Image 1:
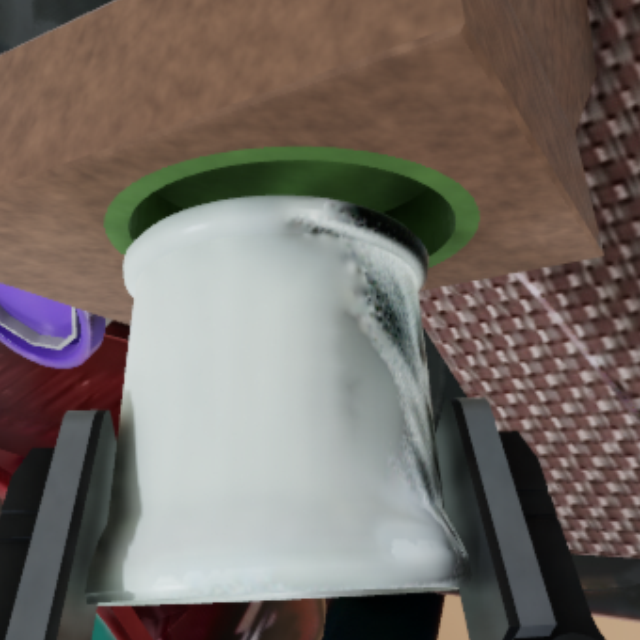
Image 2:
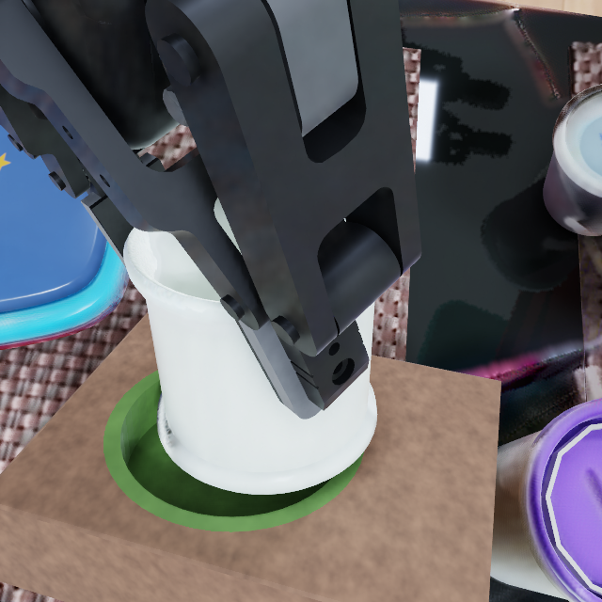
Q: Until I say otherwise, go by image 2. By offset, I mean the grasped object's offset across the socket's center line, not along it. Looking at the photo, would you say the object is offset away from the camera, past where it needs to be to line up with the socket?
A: Yes

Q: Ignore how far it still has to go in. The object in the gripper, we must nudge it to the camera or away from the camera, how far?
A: To the camera, 3.1 mm.

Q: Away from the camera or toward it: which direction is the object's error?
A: Away from the camera.

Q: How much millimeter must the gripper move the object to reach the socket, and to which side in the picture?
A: 9.2 mm to the left

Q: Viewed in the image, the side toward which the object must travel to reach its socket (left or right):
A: Left

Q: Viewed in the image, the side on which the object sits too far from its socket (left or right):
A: Right

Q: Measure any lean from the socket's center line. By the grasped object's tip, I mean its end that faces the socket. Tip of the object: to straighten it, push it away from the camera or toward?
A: Toward

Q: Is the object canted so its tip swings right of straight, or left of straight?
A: Right

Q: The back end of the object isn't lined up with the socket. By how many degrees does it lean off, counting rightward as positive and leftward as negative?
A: -3°
